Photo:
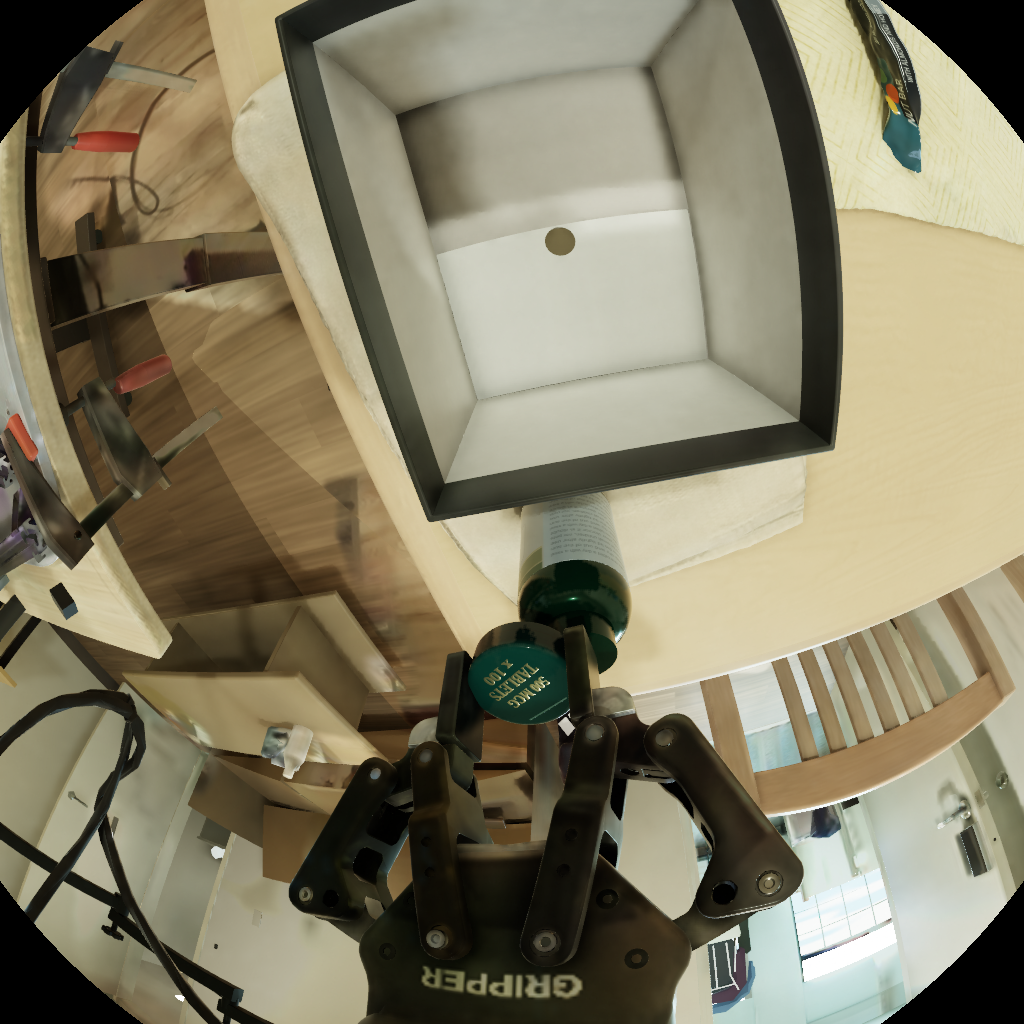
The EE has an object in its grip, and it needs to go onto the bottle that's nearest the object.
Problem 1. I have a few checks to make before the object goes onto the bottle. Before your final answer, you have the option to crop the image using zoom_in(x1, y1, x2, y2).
zoom_in(340, 480, 620, 760)
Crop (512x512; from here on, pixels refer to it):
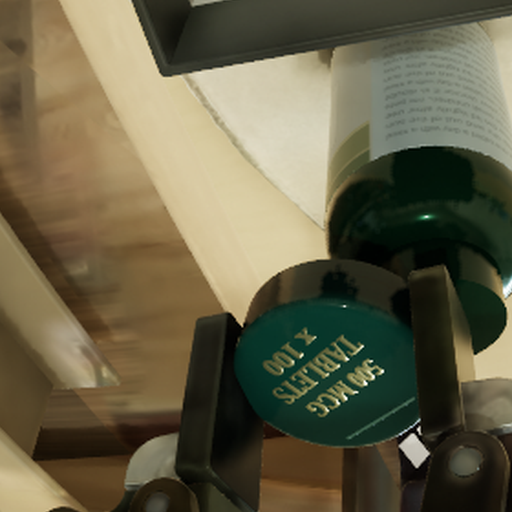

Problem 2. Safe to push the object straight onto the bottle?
No. Tilt the object's tail end 5° to the right and 13° away from the viewer, pivoting on its leading end. Shift the object 20 mm to the right and 6 mm away from the viewer. Then slide it straight on.
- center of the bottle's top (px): [437, 324]
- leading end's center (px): [341, 336]
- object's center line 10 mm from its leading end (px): [336, 368]
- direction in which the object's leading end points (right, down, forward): [0.14, -0.34, 0.93]
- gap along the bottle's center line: 7 mm
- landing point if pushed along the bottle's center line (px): [342, 311]
